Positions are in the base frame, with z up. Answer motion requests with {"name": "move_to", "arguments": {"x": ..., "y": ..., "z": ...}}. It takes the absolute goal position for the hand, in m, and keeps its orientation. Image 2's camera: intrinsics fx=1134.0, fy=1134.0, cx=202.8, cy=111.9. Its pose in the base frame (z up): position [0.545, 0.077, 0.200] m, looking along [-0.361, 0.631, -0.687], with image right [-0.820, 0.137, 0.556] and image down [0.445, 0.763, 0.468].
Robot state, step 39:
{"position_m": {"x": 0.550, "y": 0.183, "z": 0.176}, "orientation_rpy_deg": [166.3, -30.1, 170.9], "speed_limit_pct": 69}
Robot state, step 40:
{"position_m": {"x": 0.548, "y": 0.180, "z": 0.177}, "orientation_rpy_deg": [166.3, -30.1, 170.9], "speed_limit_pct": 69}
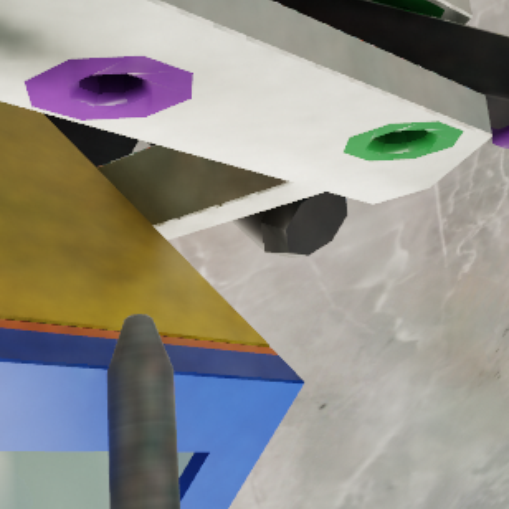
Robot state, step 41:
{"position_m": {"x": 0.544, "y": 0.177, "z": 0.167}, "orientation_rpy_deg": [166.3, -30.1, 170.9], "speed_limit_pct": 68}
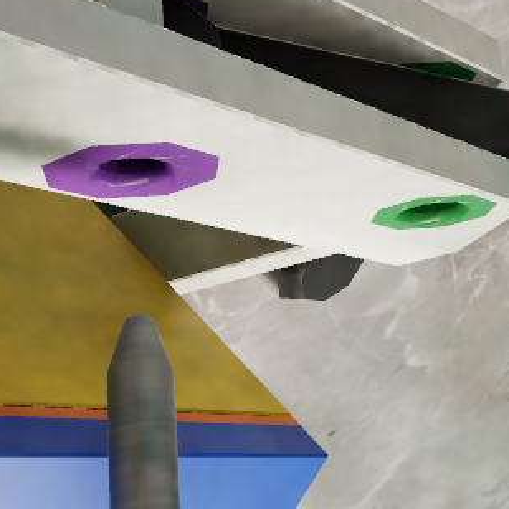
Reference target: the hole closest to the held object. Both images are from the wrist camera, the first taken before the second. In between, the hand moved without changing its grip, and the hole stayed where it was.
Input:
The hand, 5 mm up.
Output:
{"name": "move_to", "arguments": {"x": 0.544, "y": 0.177, "z": 0.172}}
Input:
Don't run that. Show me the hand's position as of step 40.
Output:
{"x": 0.548, "y": 0.180, "z": 0.177}
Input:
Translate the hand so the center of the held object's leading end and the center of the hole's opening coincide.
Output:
{"name": "move_to", "arguments": {"x": 0.536, "y": 0.172, "z": 0.155}}
